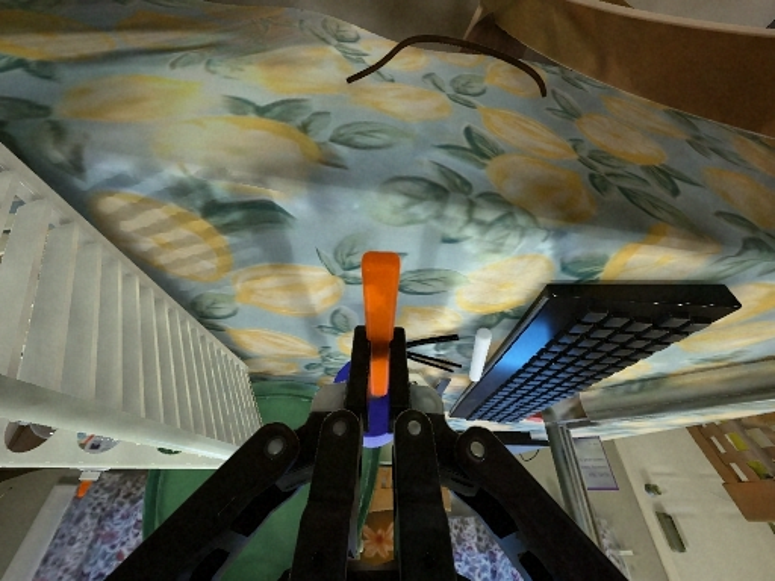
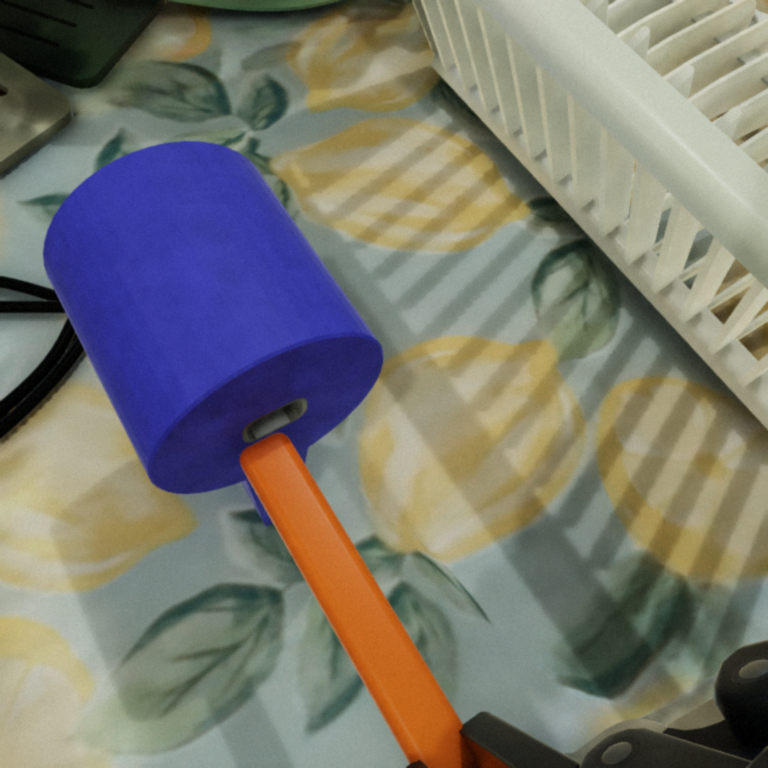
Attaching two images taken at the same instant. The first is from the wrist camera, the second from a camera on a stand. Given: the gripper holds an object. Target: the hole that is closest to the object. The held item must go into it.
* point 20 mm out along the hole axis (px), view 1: (370, 383)
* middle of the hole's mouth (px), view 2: (275, 420)
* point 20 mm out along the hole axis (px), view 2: (323, 500)
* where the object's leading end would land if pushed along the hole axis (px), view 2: (253, 431)
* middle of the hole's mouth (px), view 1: (371, 392)
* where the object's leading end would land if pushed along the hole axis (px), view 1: (379, 392)
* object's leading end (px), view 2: (260, 443)
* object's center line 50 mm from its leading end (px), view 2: (391, 667)

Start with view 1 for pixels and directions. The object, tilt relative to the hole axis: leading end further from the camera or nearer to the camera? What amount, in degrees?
0°
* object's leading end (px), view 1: (379, 391)
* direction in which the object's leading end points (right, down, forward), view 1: [-0.03, 0.56, 0.83]
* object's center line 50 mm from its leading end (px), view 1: (379, 365)
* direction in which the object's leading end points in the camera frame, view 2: [-0.54, -0.77, 0.34]
